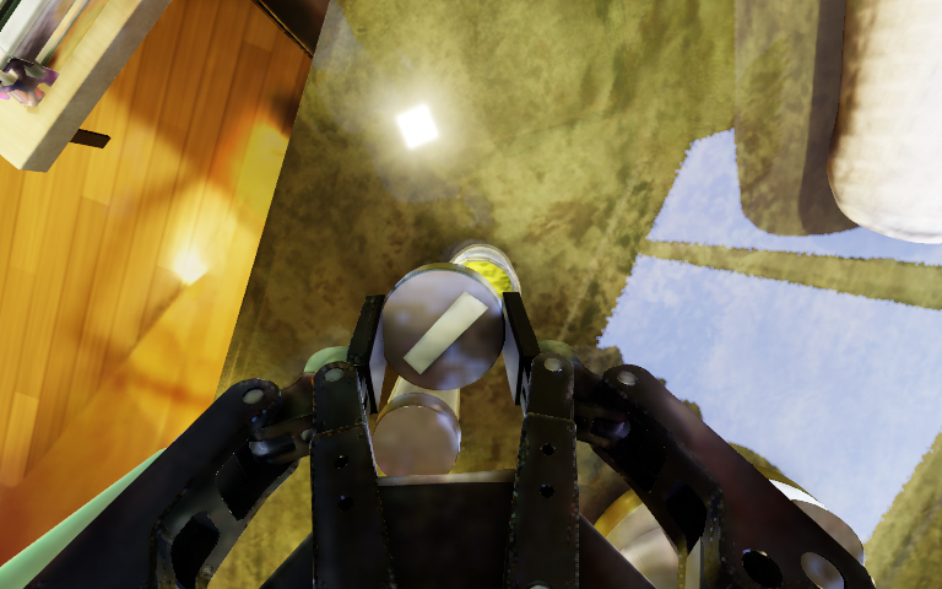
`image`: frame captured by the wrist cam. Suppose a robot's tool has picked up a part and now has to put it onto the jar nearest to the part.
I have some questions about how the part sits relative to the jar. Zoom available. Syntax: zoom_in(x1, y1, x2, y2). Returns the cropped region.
zoom_in(340, 200, 560, 420)
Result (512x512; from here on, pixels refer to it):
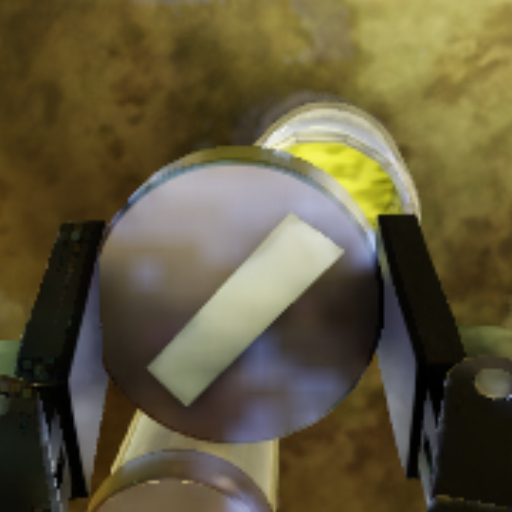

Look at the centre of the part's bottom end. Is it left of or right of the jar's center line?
Left

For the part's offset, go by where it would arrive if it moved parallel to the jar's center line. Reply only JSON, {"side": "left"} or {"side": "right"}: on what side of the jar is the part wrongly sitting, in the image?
{"side": "left"}

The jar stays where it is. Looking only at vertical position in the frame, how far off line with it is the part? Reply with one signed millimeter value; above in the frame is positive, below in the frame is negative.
-1.8 mm

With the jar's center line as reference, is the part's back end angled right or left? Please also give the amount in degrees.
1.7° right

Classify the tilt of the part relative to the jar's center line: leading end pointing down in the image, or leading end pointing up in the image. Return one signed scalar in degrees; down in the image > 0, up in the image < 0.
-1.0

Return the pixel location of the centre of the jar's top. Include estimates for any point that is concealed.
(320, 234)

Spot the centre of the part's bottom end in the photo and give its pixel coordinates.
(243, 283)

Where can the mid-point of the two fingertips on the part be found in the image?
(238, 258)

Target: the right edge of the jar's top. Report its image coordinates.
(420, 234)

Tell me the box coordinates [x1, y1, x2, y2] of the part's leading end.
[102, 145, 381, 413]

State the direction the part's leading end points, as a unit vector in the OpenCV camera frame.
[-0.03, -0.20, 0.98]

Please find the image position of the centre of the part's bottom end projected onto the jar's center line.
(323, 273)

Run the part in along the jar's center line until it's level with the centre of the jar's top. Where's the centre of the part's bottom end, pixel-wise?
(253, 243)
